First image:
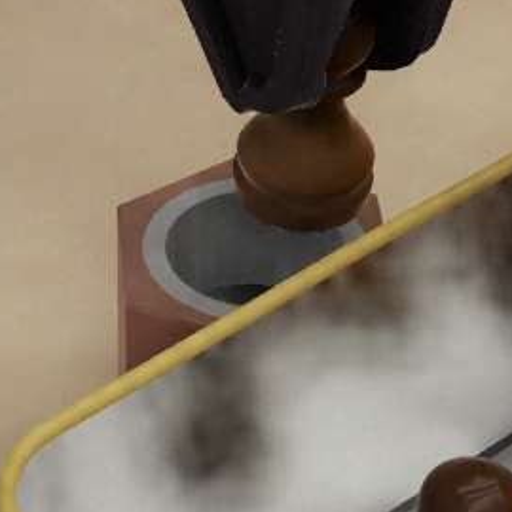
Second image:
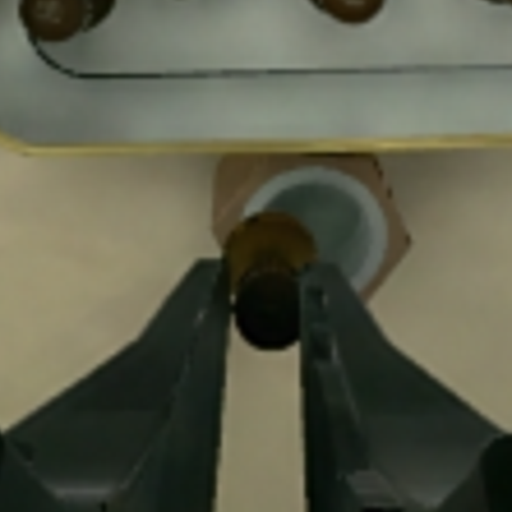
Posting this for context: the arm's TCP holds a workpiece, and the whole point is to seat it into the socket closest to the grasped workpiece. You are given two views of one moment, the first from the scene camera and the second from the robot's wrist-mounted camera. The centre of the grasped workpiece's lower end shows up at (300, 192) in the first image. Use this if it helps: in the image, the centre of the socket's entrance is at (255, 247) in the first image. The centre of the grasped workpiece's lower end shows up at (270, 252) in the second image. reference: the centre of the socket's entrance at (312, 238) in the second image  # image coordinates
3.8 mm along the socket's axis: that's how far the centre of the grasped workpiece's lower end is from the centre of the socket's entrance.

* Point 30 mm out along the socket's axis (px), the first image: (264, 32)
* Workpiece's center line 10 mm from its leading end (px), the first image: (308, 125)
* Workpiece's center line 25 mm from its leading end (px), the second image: (272, 314)
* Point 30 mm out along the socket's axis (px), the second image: (325, 323)
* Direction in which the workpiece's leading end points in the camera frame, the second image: [-0.04, -0.14, 0.99]
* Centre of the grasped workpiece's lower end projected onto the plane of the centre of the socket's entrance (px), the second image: (269, 243)
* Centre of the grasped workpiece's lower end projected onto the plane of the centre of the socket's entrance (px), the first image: (298, 218)
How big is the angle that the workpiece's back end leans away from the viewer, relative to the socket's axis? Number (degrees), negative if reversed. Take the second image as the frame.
-4
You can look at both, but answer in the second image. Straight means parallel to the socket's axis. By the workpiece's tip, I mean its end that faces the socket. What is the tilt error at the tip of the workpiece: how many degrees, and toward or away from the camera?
4° away from the camera
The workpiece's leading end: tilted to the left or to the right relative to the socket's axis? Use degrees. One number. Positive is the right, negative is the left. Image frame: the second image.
0
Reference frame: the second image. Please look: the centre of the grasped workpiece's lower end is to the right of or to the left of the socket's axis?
Left
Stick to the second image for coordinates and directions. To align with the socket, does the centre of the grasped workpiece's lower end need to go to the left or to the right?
Right
